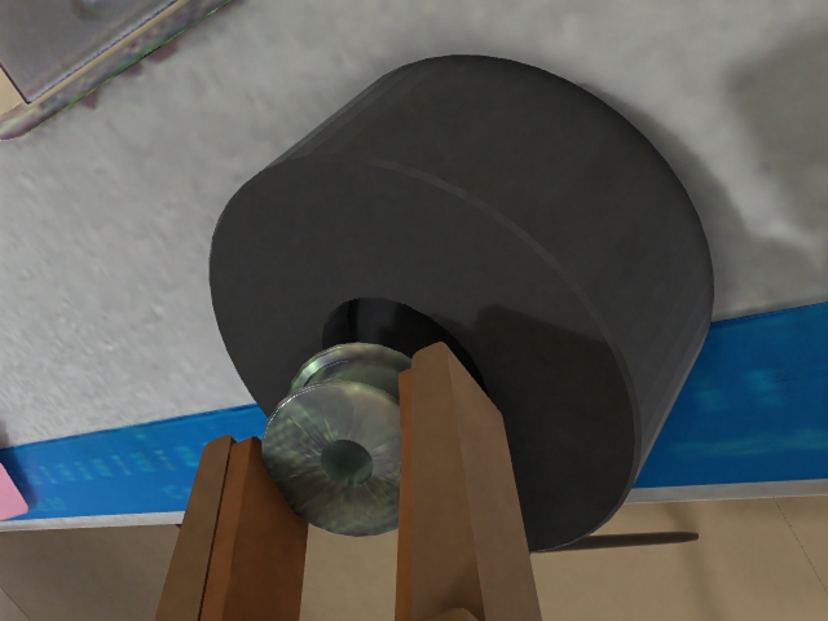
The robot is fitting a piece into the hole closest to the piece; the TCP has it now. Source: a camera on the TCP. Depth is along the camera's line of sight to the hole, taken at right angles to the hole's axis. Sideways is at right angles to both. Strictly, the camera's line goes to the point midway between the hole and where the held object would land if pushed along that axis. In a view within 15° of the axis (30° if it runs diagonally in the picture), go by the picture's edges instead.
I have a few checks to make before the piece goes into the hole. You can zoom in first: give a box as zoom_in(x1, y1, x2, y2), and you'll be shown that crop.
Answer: zoom_in(240, 220, 600, 580)
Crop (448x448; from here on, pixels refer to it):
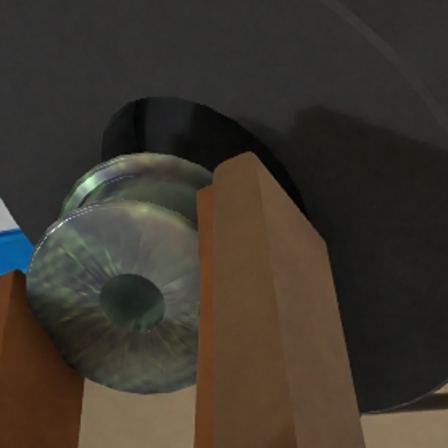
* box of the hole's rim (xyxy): [100, 96, 310, 288]

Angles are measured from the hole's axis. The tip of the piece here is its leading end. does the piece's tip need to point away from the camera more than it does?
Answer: no

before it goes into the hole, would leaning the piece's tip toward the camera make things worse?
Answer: no
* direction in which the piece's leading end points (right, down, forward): [0.18, -0.40, 0.90]
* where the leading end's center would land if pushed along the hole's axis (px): [202, 191]
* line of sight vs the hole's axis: 52 degrees

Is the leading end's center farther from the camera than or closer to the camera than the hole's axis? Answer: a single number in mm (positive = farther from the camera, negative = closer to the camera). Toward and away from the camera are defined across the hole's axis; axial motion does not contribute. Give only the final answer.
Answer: -0.7

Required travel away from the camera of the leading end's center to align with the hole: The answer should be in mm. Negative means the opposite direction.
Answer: 0.7

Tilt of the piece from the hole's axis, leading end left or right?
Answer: left
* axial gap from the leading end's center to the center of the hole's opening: 8.8 mm
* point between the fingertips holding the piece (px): [135, 265]
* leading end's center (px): [157, 245]
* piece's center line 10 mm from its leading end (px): [133, 298]
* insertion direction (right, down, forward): [0.49, -0.56, 0.66]
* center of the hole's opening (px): [201, 196]
